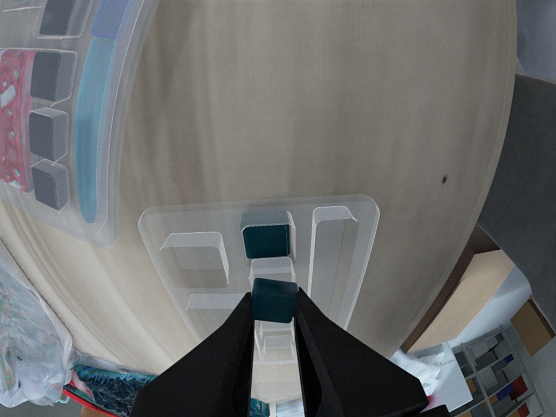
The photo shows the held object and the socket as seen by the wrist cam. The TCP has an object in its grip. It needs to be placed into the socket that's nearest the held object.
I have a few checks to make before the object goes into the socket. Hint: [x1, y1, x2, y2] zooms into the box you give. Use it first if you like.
[210, 240, 310, 340]
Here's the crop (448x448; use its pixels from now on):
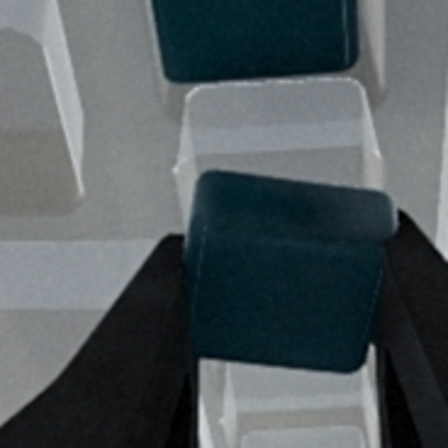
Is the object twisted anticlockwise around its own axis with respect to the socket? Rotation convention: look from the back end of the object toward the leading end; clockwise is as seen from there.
no
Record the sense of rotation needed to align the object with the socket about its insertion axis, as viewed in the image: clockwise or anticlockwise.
anticlockwise
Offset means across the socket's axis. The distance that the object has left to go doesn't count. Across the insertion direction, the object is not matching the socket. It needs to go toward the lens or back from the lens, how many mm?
Back from the lens, 2.7 mm.
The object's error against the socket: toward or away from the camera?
Toward
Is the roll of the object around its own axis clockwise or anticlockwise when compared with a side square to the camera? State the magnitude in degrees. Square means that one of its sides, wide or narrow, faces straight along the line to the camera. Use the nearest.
clockwise, 7°
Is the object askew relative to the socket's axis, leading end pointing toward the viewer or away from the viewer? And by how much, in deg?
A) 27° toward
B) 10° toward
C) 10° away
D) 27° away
C
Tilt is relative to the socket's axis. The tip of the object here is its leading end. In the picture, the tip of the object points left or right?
right
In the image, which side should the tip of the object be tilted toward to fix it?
Left
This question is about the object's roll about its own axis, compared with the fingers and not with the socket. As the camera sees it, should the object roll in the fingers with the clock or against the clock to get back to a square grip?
against the clock
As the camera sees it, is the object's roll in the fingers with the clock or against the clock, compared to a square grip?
with the clock
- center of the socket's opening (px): (282, 222)
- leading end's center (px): (283, 243)
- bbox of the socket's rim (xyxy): [169, 145, 385, 286]
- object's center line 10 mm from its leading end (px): (281, 310)
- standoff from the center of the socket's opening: 5.1 mm
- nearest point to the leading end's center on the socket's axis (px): (284, 258)
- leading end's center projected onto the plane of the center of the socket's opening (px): (281, 207)
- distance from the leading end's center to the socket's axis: 2.7 mm
